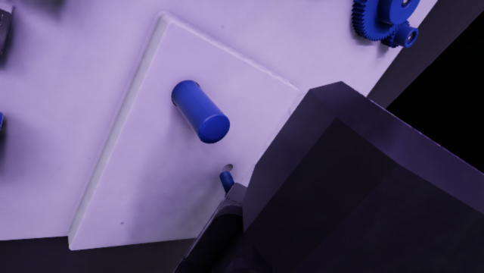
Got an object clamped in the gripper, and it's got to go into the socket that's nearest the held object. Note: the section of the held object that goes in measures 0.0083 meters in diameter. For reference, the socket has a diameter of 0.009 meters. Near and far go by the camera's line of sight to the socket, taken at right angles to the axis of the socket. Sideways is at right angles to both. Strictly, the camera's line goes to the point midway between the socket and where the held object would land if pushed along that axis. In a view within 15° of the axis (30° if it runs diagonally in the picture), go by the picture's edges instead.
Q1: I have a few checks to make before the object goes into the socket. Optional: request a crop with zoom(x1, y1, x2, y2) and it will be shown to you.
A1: zoom(160, 100, 260, 200)
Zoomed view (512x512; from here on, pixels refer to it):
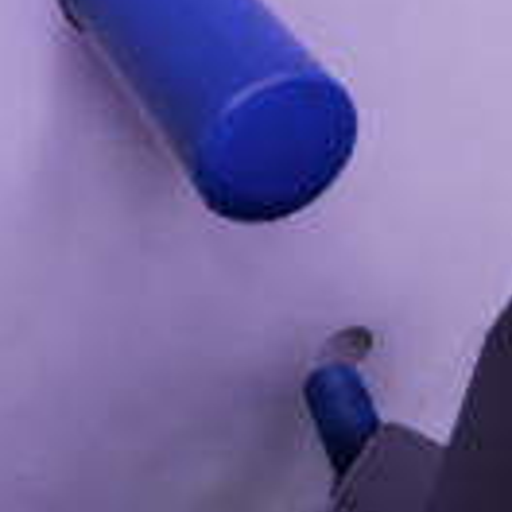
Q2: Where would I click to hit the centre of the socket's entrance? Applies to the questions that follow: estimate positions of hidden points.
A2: x=345, y=351
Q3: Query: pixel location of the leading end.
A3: x=331, y=383
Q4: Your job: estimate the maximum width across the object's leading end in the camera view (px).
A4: 60
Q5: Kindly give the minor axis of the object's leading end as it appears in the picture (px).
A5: 41
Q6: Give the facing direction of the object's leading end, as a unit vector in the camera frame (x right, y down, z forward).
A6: [-0.34, -0.54, 0.77]
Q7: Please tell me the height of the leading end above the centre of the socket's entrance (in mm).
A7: 7.0
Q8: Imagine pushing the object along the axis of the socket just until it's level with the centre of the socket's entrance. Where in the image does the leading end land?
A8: x=308, y=351
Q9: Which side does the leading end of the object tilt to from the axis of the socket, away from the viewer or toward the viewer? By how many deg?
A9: 8° away
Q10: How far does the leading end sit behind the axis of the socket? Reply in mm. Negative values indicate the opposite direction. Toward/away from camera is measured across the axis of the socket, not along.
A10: -5.1
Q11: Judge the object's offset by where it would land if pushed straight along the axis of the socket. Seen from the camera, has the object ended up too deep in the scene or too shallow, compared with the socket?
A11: Too shallow
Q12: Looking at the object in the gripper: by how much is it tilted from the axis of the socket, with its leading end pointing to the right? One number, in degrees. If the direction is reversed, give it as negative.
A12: 8
